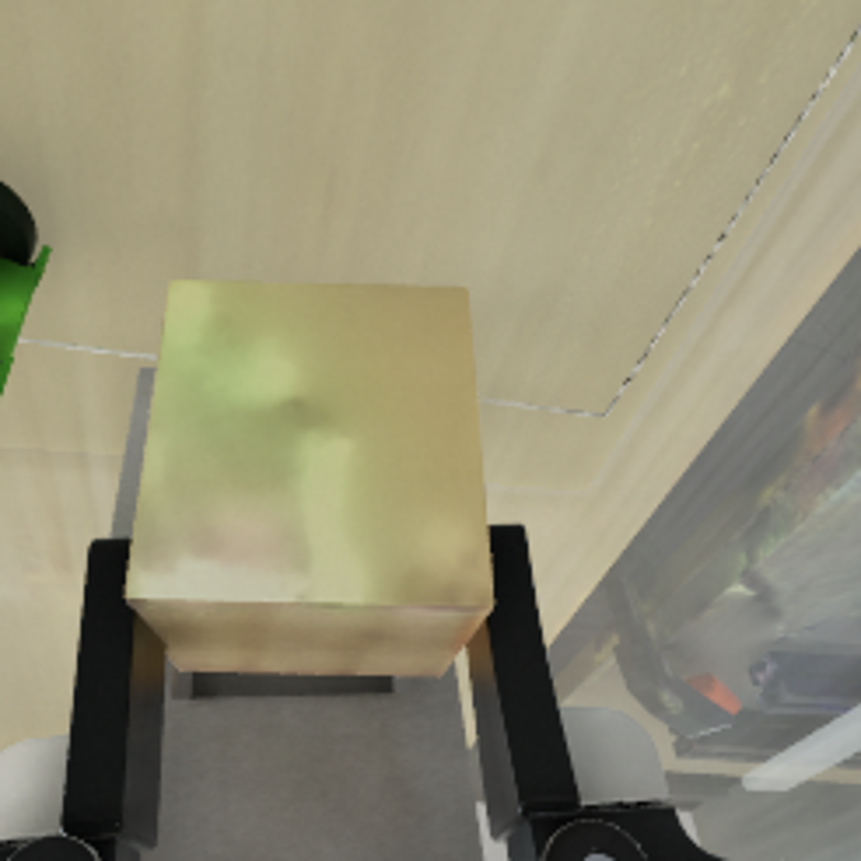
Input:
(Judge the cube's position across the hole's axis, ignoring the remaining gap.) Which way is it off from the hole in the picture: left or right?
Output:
Right
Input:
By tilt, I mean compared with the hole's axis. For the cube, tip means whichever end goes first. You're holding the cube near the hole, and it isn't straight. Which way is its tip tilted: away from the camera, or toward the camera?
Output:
away
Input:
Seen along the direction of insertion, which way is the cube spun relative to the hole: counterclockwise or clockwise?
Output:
It's spun clockwise.
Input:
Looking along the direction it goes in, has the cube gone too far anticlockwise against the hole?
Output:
No
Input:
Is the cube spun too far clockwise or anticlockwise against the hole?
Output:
clockwise
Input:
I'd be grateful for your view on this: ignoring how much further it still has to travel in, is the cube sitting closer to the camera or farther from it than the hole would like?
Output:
closer
